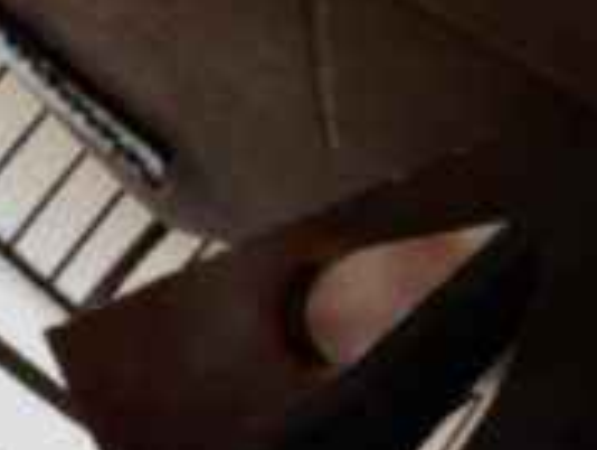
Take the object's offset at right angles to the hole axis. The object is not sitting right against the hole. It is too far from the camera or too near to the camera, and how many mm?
Too far from the camera, by 1.7 mm.

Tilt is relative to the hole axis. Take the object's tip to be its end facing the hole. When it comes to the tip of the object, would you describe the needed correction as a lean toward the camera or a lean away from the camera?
Away

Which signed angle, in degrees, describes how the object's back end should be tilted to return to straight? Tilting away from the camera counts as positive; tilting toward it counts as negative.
-5°
